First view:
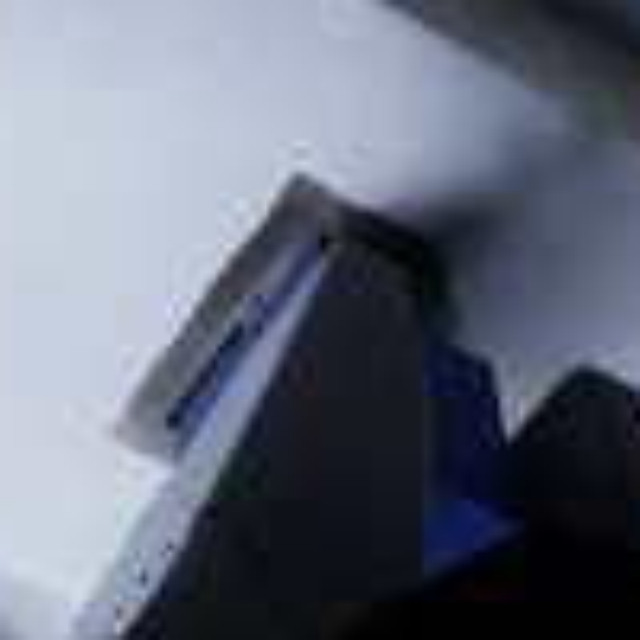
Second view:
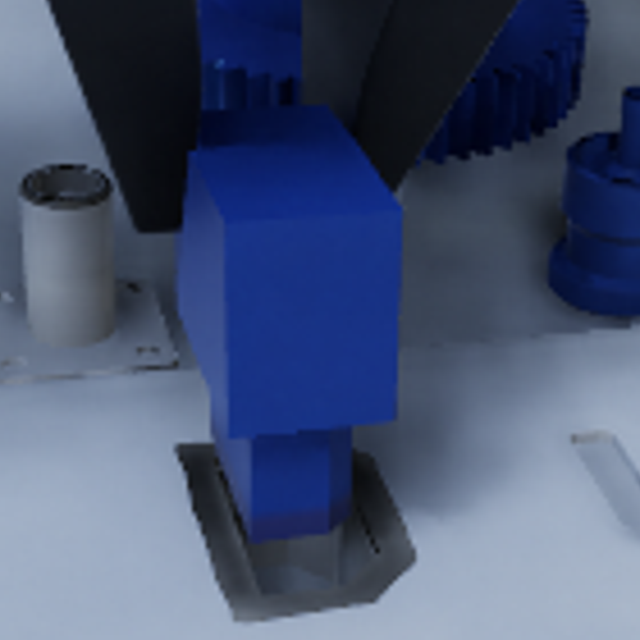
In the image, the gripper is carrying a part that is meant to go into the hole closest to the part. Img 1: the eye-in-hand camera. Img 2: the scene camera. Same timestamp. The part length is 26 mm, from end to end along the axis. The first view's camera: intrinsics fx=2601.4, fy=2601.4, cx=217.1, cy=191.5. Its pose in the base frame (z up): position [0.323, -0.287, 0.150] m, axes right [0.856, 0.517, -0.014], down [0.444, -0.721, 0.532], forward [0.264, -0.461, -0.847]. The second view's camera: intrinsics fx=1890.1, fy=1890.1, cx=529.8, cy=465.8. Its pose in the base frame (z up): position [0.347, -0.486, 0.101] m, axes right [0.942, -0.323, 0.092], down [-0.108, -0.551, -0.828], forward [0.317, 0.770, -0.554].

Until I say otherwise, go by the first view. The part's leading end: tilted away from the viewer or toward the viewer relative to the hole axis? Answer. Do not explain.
away

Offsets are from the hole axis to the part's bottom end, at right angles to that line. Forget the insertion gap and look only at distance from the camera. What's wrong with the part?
Too close to the camera.

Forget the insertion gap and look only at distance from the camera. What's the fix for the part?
Move it away from the camera.

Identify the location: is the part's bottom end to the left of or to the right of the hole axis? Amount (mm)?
0 mm
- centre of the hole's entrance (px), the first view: x=300, y=358
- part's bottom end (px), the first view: x=300, y=355
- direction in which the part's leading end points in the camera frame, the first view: [-0.01, -0.48, 0.88]
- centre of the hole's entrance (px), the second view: x=298, y=516
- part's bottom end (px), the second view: x=280, y=480
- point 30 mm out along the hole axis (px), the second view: x=309, y=163
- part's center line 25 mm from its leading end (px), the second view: x=279, y=178
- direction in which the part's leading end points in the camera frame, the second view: [-0.06, 0.86, 0.50]
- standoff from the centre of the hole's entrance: 2 mm
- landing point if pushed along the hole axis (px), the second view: x=280, y=506
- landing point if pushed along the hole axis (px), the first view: x=299, y=332

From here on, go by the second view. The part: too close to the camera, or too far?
Too far

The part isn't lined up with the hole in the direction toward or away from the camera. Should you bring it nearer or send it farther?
Nearer
